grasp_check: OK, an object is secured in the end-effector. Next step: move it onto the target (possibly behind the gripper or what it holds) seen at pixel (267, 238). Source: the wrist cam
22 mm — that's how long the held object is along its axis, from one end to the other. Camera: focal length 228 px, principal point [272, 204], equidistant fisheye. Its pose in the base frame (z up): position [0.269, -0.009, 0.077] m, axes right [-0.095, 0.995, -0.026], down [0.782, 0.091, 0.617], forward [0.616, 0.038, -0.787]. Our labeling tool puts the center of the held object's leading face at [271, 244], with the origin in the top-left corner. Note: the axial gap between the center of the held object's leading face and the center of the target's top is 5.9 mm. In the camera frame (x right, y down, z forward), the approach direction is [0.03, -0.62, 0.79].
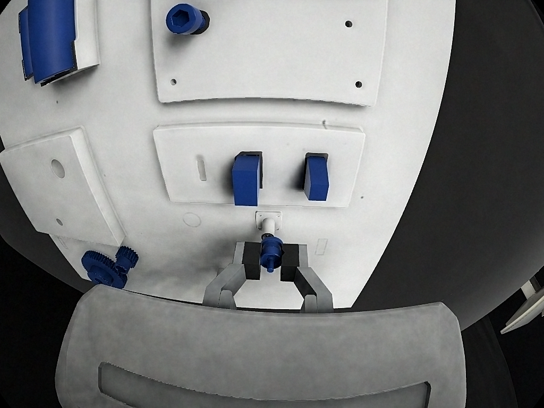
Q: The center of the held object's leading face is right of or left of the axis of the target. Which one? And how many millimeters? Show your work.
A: Leading end at [271, 244], target at [267, 238]
Gap along the axis ≈ 5.9 mm
Pushed straight on, it lands at [272, 238]
Its miss has a component of 4.4 px right
Scale that way ≈ 1.55 px/mm
Offset = 4.4 / 1.55 = 2.8 mm
Answer: 2.8 mm right
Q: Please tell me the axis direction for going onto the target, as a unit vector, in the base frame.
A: [0.00, 0.00, -1.00]
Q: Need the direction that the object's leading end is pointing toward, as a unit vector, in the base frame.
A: [0.12, 0.03, -0.99]
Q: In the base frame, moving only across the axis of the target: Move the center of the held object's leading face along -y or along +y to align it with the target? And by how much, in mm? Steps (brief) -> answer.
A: Move right ≈ -2.9 mm, along [-0.06, 1.00, 0.00]
Move farther from the camera ≈ 0.2 mm, along [1.00, 0.06, 0.00]
y: -2.9 × 1.0 + 0.2 × 0.06 = -2.9 mm
Answer: 2.9 mm -y
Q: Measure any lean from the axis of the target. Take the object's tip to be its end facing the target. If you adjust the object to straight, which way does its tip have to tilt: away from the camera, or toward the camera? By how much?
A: Toward the camera, 7 degrees
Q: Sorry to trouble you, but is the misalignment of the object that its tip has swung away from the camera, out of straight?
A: Yes
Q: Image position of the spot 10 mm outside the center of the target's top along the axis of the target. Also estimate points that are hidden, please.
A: [267, 249]
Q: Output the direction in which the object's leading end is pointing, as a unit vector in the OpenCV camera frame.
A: [0.04, -0.51, 0.86]
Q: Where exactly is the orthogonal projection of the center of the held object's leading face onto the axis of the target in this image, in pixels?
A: [267, 244]
